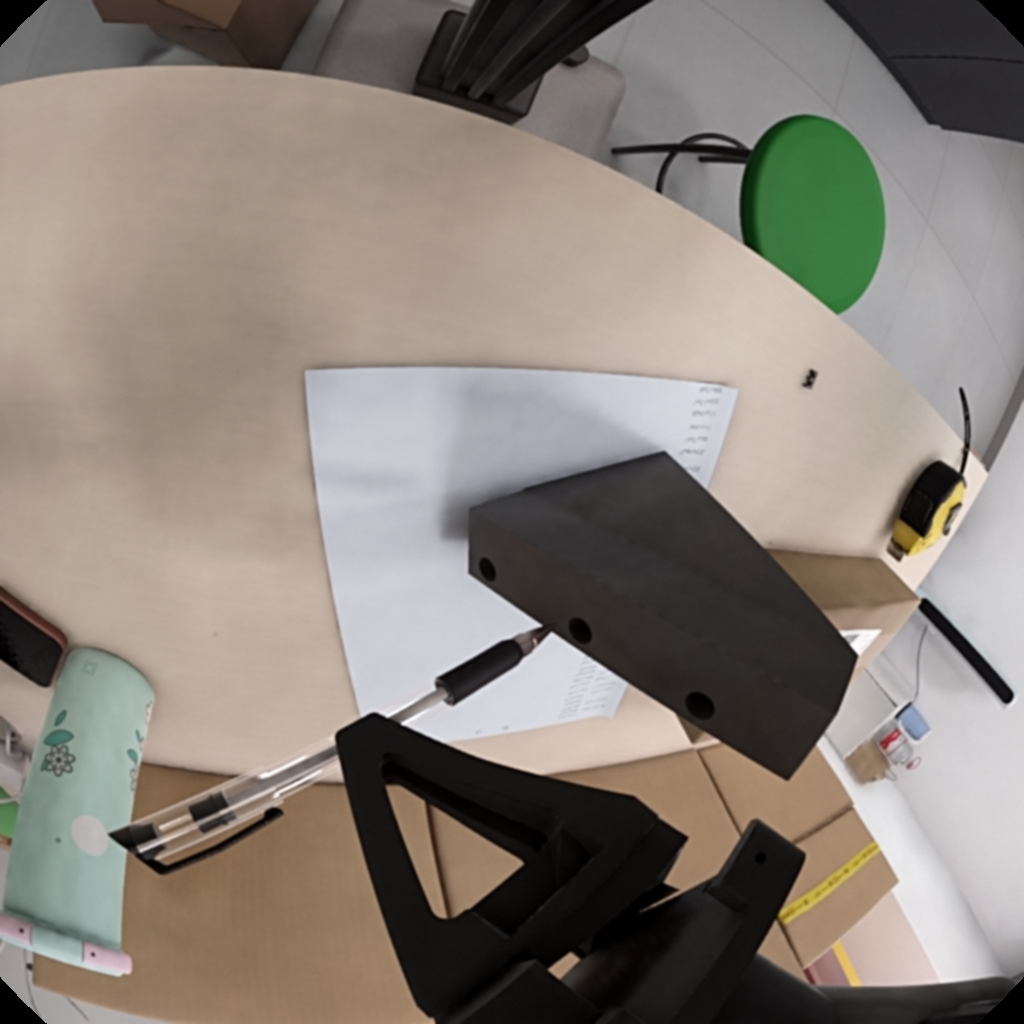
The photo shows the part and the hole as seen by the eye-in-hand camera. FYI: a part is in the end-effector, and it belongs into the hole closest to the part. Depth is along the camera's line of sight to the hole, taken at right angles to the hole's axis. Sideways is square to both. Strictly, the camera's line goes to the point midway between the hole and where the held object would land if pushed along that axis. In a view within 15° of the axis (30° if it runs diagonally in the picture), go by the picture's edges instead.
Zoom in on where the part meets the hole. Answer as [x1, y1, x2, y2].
[450, 550, 610, 710]
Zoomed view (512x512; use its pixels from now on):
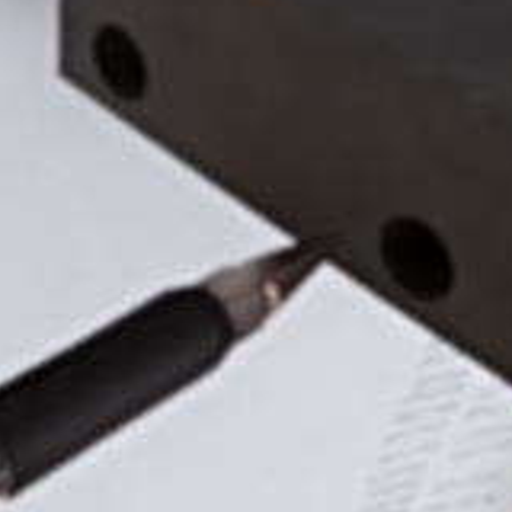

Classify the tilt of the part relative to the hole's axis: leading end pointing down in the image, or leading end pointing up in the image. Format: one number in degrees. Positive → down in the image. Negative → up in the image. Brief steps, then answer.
Leading end at [342, 234]
30 mm back along its center line: [154, 352]
If it were straight, that would be at [150, 348]
The difference has a component of 5.5 px down in the image
At about 9.39 px/mm, that's 5.5 / 9.39 = 0.6 mm
Its rear end leans asin(0.6 / 30) = 1° that way, so its leading end points up in the image
=> -1

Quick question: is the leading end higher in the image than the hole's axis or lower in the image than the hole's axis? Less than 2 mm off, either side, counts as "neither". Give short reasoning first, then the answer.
Leading end at [342, 234], hole at [416, 259]
Gap along the axis ≈ 7.2 mm
Pushed straight in, it lands at [382, 209]
Its miss has a component of 60.5 px up in the image
Scale that way ≈ 8.26 px/mm
Offset = 60.5 / 8.26 = 7.3 mm
=> Higher

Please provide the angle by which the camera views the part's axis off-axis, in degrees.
51°

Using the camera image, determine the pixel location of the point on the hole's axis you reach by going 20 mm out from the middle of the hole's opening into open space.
[301, 334]

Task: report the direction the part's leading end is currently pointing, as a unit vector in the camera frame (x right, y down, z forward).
[0.72, -0.28, 0.64]

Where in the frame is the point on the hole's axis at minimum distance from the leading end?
[376, 285]

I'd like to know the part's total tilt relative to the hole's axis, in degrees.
1°
